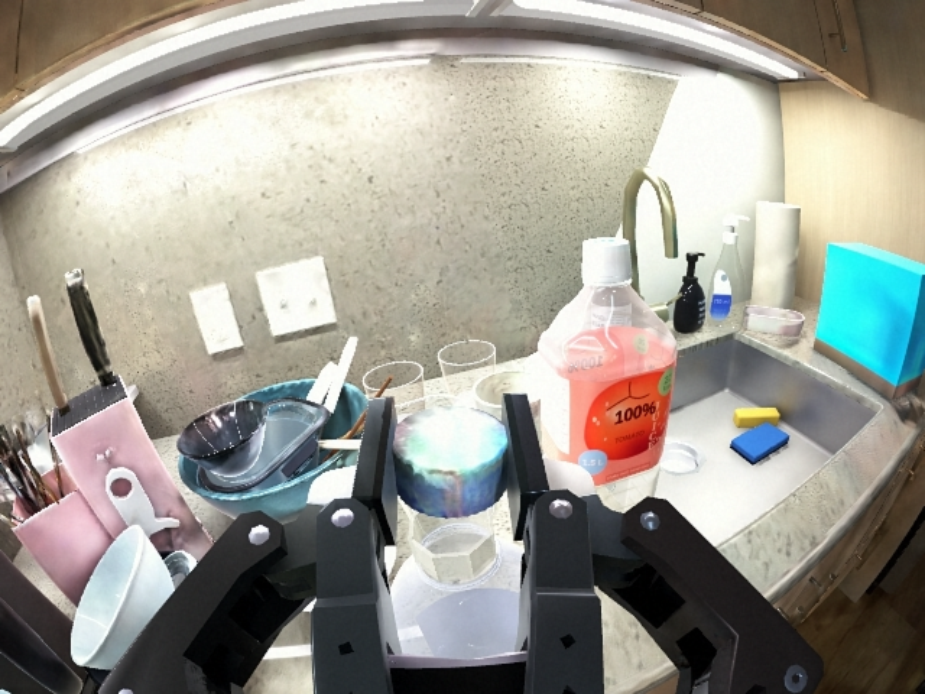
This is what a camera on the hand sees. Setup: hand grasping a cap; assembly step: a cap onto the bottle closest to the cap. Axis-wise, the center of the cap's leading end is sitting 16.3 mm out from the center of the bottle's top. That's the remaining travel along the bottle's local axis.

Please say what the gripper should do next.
Swing the cap's back end 7° left, pivoting on its bottom. Shift the cap 3 mm left and 3 mm to the near side. Then slide it straight on.

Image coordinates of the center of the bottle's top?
(450, 524)

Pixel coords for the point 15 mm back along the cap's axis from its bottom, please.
(449, 437)

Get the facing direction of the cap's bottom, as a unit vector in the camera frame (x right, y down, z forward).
[0.01, 0.93, 0.37]

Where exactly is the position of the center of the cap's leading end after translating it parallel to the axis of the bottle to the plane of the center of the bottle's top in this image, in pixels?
(458, 515)
